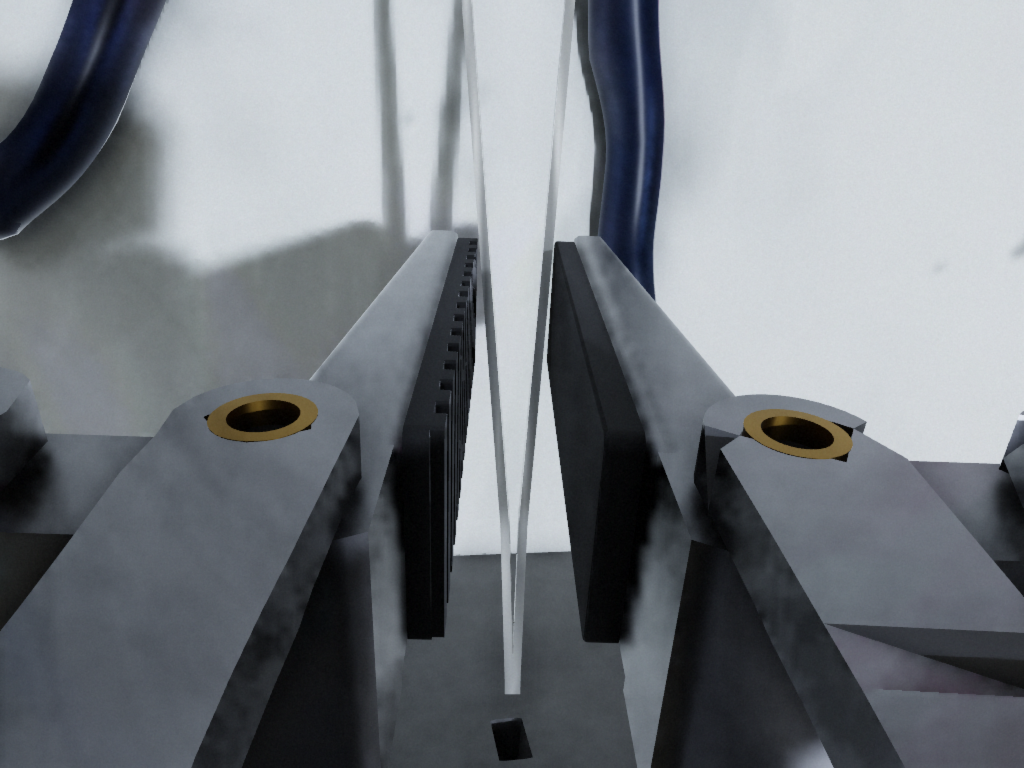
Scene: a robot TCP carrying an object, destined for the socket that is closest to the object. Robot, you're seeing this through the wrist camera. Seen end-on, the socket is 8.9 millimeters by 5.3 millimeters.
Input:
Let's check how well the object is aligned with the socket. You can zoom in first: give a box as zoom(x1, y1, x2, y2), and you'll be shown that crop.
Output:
zoom(360, 478, 650, 768)
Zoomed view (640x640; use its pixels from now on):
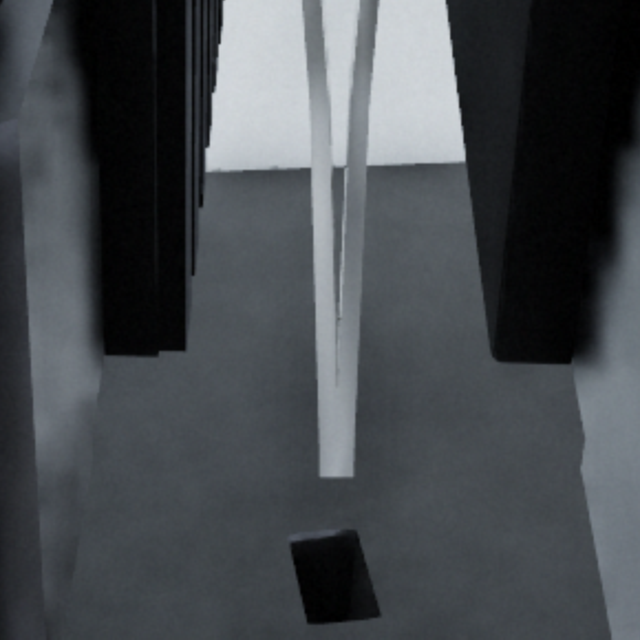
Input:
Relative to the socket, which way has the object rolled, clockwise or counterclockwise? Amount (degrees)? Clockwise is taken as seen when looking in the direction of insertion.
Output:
clockwise, 12°
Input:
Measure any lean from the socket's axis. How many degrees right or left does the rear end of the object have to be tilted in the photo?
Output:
4° right.
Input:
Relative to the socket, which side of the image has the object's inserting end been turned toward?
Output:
Right
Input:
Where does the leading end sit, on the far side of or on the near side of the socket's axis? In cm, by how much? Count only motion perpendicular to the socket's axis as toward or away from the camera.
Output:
far side, 0.9 cm
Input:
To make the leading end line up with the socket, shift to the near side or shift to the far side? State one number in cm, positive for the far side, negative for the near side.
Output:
-0.9
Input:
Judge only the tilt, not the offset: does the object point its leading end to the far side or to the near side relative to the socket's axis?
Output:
near side
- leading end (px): (336, 453)
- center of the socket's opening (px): (332, 574)
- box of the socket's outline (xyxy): [286, 527, 381, 625]
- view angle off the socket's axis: 48°
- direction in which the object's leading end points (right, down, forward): [-0.01, 0.99, 0.17]
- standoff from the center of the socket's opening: 0.3 cm
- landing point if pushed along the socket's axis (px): (333, 488)
